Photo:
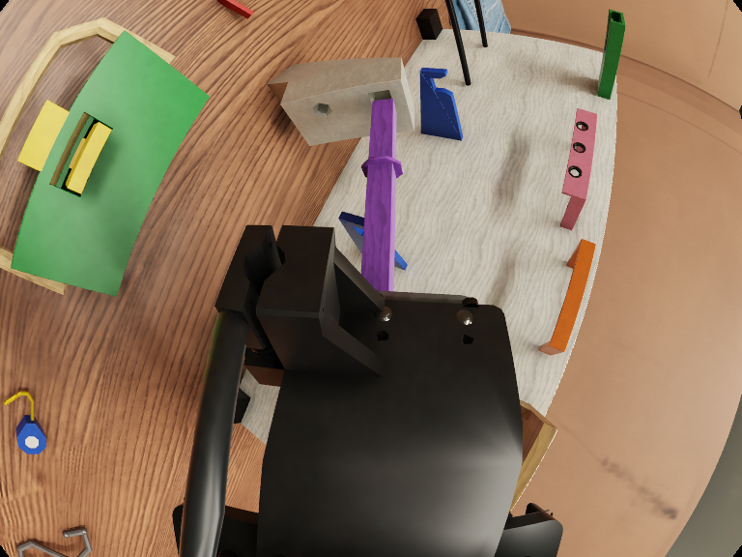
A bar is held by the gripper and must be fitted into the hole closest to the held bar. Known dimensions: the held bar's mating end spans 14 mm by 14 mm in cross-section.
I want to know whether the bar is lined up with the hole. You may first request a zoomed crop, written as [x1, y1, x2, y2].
[330, 60, 440, 170]
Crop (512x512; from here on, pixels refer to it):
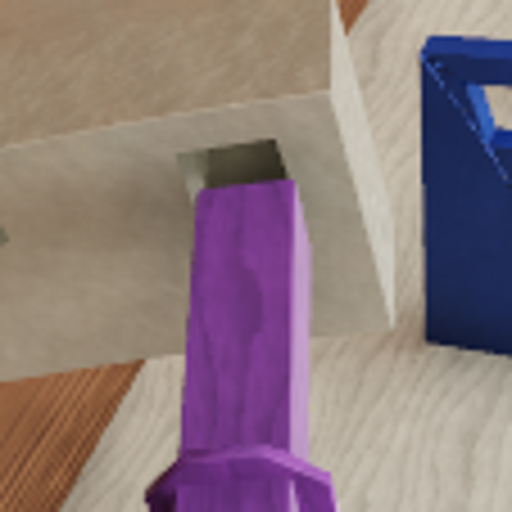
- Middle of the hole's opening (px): (237, 182)
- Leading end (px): (254, 217)
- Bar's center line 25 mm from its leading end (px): (250, 337)
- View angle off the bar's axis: 42°
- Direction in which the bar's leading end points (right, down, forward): [0.05, -0.96, 0.29]
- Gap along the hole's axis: 8 mm
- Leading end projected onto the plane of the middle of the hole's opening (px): (256, 182)
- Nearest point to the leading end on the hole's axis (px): (234, 218)
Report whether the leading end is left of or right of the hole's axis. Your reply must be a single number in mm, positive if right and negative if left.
+3
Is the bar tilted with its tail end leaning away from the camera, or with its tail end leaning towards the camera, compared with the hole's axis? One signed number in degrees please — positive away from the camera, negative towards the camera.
0
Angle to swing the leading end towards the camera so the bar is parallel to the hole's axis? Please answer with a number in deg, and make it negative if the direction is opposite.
0
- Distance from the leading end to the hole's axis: 3 mm
